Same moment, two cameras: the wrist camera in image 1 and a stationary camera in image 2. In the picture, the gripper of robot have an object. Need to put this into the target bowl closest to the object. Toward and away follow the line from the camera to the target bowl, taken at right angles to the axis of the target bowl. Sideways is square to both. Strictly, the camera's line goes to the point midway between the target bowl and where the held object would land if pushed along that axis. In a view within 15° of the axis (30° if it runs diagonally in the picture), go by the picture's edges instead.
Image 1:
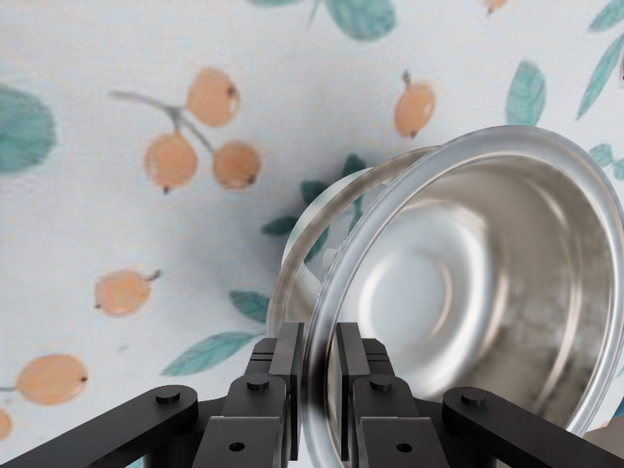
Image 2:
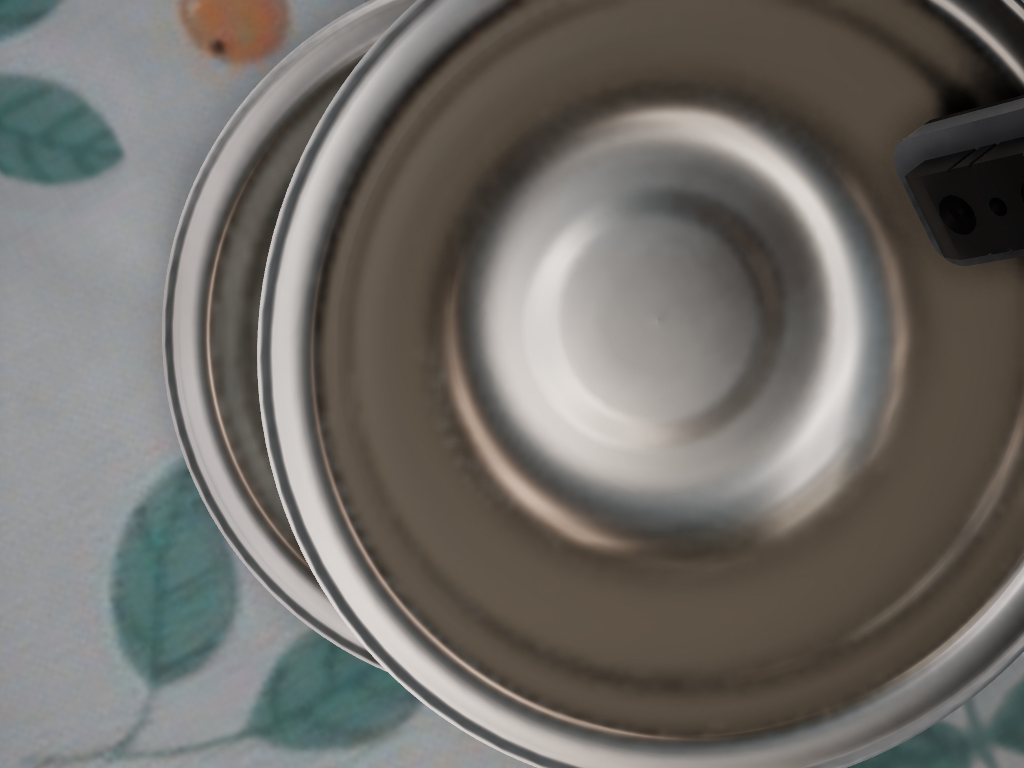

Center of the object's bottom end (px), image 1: (406, 301)
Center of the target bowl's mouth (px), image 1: (408, 292)
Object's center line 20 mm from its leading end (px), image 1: (441, 319)
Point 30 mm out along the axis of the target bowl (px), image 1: (453, 333)
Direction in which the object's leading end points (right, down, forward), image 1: [-0.45, -0.19, 0.87]
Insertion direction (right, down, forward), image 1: [-0.45, -0.46, 0.77]
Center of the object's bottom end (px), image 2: (655, 318)
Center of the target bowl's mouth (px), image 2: (533, 325)
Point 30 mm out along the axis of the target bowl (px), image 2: (532, 305)
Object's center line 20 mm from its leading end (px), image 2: (682, 333)
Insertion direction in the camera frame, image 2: [0.02, 0.08, 1.00]
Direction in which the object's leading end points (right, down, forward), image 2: [-0.14, -0.16, 0.98]
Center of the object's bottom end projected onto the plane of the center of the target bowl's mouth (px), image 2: (649, 330)
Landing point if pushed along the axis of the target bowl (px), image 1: (379, 275)

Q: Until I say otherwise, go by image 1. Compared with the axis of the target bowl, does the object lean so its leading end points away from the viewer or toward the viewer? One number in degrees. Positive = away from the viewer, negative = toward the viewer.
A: 12

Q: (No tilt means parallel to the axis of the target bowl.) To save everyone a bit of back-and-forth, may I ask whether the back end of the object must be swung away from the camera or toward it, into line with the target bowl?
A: Away

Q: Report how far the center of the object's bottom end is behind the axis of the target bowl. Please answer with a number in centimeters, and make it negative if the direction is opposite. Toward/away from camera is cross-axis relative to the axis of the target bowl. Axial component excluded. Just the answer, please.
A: -2.04

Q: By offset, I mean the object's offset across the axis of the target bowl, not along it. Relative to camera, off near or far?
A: Near

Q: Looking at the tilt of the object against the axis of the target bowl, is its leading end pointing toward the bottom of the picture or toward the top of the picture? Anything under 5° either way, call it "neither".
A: Down

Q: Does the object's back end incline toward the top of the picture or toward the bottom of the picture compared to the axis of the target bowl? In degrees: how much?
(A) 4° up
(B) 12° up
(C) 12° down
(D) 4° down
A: B
